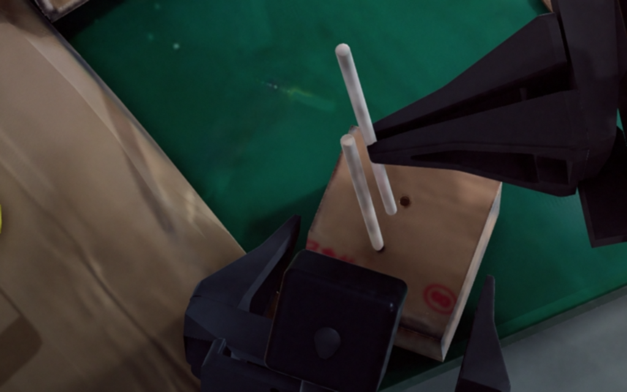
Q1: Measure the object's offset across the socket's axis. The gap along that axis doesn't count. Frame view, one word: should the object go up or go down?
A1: up
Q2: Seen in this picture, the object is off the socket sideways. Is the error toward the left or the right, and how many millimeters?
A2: Toward the left, 5.8 mm
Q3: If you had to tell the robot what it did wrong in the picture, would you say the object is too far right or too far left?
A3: I'd say it's too far left.
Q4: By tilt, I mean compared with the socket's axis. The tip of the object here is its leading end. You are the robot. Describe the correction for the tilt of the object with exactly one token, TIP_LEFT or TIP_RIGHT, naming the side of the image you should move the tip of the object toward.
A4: TIP_LEFT
